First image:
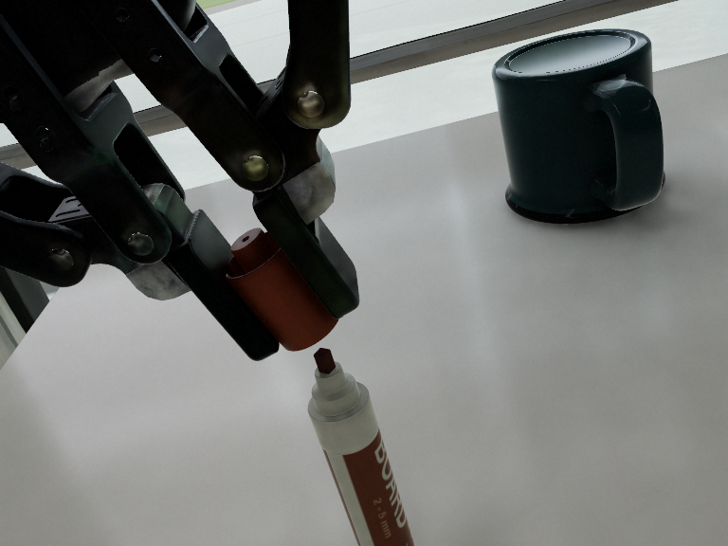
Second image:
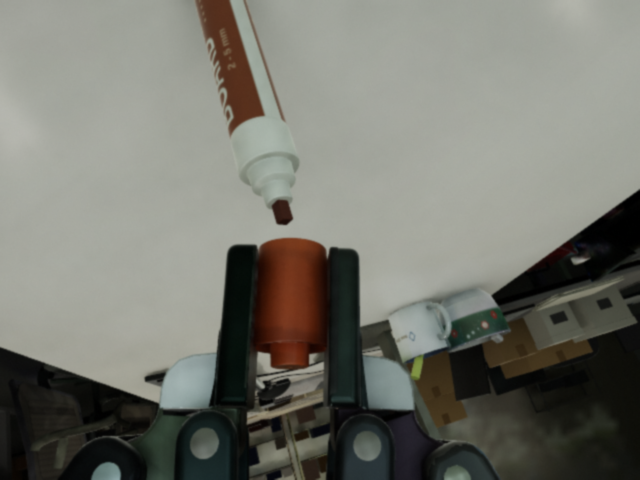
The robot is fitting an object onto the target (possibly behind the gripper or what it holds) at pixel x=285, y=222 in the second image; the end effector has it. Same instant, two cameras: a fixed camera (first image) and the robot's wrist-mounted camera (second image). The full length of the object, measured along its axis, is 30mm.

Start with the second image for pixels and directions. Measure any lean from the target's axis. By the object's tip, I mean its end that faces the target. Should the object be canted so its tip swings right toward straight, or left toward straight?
Left
